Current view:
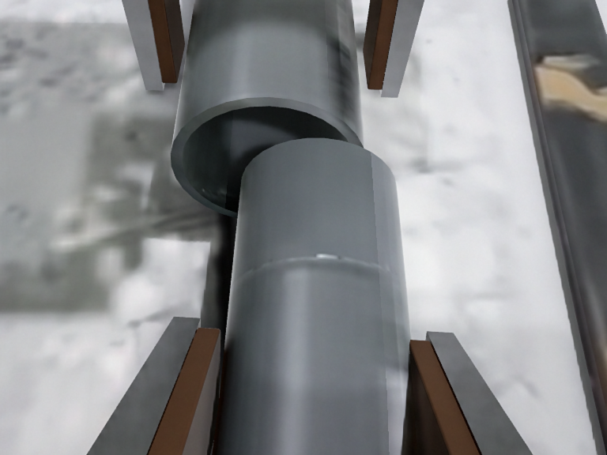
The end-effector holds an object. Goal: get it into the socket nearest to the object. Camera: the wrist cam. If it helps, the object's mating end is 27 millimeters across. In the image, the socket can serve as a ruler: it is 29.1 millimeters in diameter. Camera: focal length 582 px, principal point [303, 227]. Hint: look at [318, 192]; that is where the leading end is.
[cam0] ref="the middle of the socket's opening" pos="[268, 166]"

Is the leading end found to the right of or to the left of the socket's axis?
Right

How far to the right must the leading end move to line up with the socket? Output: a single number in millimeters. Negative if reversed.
-9

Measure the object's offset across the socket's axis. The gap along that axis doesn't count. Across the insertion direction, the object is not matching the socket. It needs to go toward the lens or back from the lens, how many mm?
Toward the lens, 4 mm.

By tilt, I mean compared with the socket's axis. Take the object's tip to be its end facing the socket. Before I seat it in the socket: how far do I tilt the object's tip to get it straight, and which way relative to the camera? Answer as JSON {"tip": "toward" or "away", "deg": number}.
{"tip": "toward", "deg": 2}

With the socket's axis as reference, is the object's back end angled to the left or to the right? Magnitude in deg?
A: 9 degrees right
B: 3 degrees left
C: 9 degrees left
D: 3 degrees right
B
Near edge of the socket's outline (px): [265, 103]
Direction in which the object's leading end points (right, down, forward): [0.05, -0.82, 0.58]
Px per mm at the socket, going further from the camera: 3.7
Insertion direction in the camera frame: [-0.01, -0.84, 0.54]
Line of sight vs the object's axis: 51 degrees
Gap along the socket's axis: 3 mm
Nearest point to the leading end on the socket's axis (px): [268, 179]
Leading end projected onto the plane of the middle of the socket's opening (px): [318, 179]
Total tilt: 4 degrees
